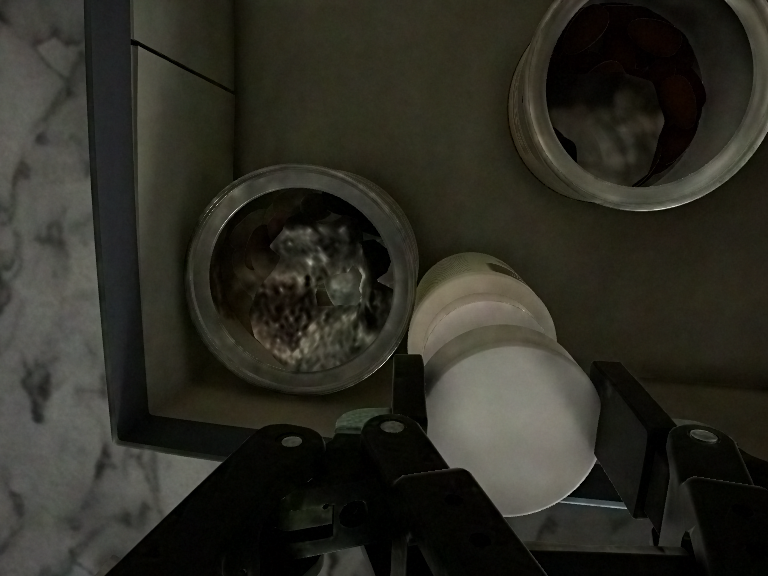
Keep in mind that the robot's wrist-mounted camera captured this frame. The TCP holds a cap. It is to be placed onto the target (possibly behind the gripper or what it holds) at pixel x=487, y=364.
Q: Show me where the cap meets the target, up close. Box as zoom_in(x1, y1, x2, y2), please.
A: zoom_in(330, 256, 650, 576)
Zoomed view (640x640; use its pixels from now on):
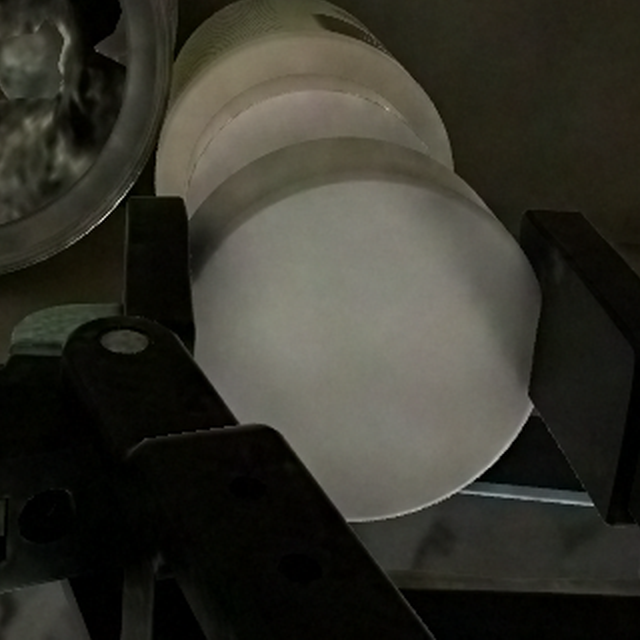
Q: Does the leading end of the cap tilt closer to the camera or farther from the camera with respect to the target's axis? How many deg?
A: 4.6 degrees closer
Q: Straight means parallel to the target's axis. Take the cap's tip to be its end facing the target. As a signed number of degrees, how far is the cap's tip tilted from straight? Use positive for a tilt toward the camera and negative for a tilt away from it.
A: +4.6°
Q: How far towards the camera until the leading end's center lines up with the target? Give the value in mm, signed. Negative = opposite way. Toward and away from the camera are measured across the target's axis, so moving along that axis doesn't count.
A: 4
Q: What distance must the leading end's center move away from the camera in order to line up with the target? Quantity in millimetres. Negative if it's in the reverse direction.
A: -4
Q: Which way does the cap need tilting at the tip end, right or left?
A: Right
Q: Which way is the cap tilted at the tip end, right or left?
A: Left
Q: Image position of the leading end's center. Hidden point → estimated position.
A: (337, 303)
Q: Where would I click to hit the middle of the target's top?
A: (314, 216)
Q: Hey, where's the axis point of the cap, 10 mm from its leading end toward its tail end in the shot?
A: (350, 335)
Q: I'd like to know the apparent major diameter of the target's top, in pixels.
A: 266
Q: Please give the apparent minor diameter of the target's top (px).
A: 248
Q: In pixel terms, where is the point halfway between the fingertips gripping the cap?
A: (342, 265)
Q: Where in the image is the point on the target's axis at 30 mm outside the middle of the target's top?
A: (334, 279)
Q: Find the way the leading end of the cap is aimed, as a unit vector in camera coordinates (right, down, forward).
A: [0.01, -0.22, 0.97]
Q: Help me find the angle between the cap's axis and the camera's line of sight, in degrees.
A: 25.2
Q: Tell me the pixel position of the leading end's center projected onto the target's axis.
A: (333, 277)
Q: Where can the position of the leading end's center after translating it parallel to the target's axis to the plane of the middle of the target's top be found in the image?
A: (317, 238)
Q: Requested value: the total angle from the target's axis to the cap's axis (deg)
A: 5.0
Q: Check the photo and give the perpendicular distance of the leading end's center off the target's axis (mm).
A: 4
